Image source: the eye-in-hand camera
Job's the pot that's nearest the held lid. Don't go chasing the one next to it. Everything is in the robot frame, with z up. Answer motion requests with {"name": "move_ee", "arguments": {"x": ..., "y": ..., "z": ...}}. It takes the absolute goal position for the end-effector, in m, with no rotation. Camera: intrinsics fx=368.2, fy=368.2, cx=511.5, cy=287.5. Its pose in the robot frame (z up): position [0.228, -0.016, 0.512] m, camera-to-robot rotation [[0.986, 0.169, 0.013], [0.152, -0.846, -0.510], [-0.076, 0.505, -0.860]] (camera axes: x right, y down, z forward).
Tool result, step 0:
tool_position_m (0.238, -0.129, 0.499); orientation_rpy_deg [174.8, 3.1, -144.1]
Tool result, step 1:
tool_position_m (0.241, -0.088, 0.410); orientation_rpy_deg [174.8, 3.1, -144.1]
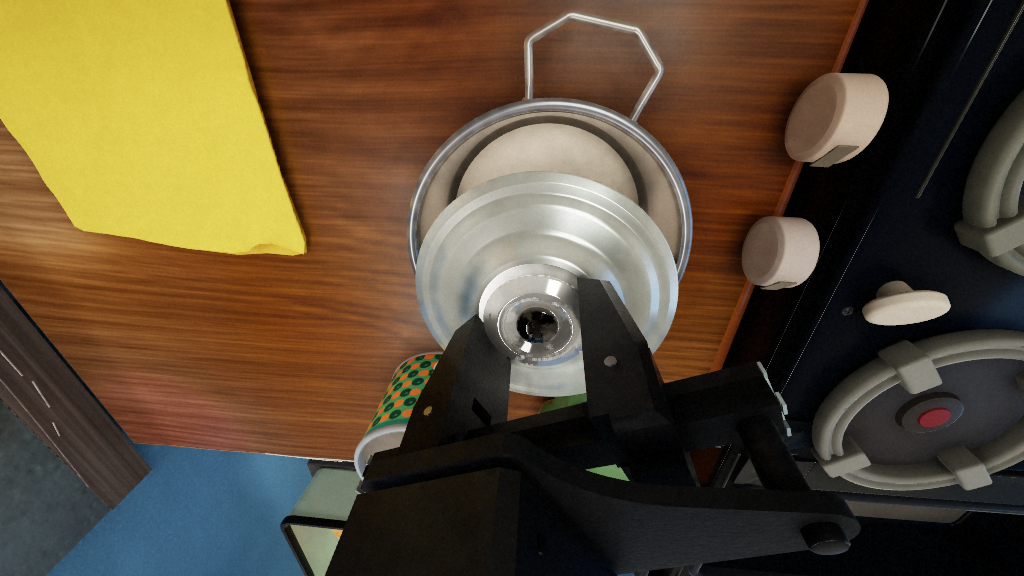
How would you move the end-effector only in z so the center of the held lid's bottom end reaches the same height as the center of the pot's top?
{"name": "move_ee", "arguments": {"x": 0.241, "y": -0.088, "z": 0.404}}
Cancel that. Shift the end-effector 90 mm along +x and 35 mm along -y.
{"name": "move_ee", "arguments": {"x": 0.331, "y": -0.123, "z": 0.410}}
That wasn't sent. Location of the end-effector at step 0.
(0.238, -0.129, 0.499)
